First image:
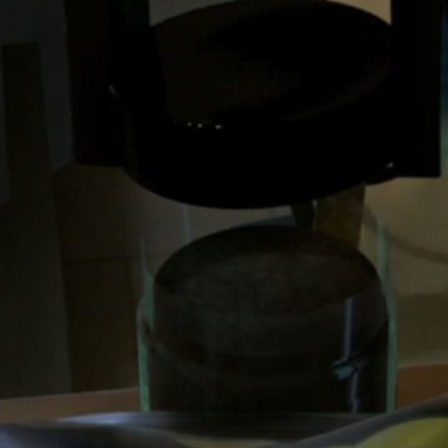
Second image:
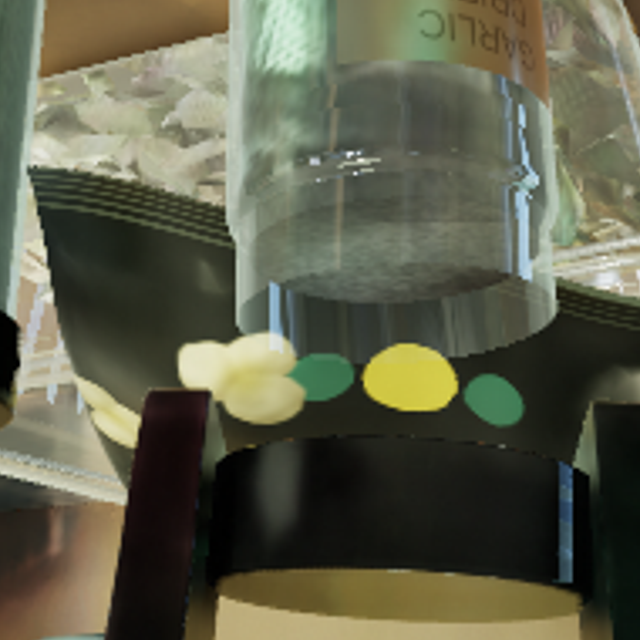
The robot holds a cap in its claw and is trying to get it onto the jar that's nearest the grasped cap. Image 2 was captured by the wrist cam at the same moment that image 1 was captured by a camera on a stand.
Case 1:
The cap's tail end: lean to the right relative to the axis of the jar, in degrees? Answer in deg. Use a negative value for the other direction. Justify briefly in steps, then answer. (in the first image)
Leading end at [264, 135]
10 mm back along its center line: [258, 76]
If it were straight, that would be at [263, 77]
The difference has a component of 5.3 px to the left
At about 6.74 px/mm, that's 5.3 / 6.74 = 0.8 mm
Its tail end leans asin(0.8 / 10) = 5° that way, so its leading end points to the right
So: -5
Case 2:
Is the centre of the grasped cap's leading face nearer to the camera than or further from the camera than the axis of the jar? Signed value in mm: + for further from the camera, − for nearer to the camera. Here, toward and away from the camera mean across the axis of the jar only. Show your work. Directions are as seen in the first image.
The first image: leading end at [264, 135], jar at [266, 287]
The second image: leading end at [404, 483], jar at [394, 255]
Let g be the gap along the axis, d the offset away from the first image's camera, and s the offset to the right in the first image
s ≈ 0.1 mm
In the first image it looks 22.9 mm out along the axis: 0.82 g + 0.57 d = 22.9
In the second image it looks 26.6 mm out along the axis: 0.93 g - 0.35 d - 0.06 s = 26.6
Solving: g = 28.4 mm, d = -0.6 mm
So: -0.6
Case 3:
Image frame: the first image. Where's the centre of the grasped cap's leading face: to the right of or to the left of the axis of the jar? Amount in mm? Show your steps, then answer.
Leading end at [264, 135], jar at [266, 287]
Gap along the axis ≈ 28.3 mm
Pushed straight on, it lands at [267, 289]
Its miss has a component of 0.7 px to the right
Scale that way ≈ 6.28 px/mm
Offset = 0.7 / 6.28 = 0.1 mm
So: right, 0.1 mm
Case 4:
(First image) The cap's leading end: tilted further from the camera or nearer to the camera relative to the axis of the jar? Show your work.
Leading end at [264, 135]
10 mm back along its center line: [258, 76]
If it were straight, that would be at [263, 77]
The difference has a component of 1.7 px further from the camera
At about 3.32 px/mm, that's 1.7 / 3.32 = 0.5 mm
Its tail end leans asin(0.5 / 10) = 3° that way, so its leading end points nearer to the camera
So: nearer
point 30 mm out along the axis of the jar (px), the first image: [263, 124]
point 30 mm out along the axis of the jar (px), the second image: [403, 497]
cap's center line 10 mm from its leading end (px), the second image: [400, 571]
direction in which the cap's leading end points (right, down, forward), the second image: [0.05, -0.90, 0.42]
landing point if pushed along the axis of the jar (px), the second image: [396, 256]
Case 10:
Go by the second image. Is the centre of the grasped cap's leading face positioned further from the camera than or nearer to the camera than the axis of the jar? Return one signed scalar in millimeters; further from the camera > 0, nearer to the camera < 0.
0.5
